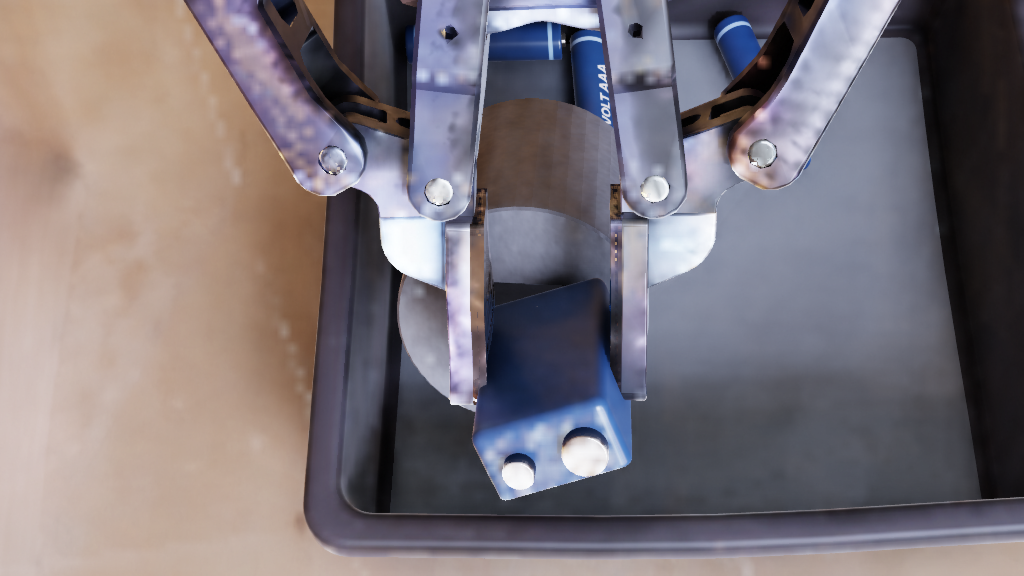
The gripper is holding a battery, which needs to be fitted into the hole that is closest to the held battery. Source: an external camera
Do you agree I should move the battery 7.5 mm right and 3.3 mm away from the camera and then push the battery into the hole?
No. That move goes the wrong way. Roll the battery 20° clockwise, as seen from its rear end. Shift the battery 7.5 mm left and 3.3 mm away from the camera. Then push it straight in.
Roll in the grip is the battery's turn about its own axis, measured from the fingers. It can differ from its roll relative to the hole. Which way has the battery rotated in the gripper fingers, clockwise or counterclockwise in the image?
Counterclockwise
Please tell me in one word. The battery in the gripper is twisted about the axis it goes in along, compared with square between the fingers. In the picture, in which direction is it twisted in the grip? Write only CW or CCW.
CCW
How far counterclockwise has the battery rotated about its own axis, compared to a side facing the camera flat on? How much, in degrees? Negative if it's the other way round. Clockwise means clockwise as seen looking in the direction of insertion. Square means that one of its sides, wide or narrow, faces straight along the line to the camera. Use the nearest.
21
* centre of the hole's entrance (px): (522, 319)
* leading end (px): (559, 321)
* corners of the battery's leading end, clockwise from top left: (488, 304), (604, 271), (629, 337), (515, 369)
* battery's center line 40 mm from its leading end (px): (553, 434)
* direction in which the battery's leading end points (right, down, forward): [0.05, -0.50, 0.86]
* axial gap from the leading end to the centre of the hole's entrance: 4.5 mm
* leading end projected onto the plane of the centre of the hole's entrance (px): (560, 309)
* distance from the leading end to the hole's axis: 8.2 mm
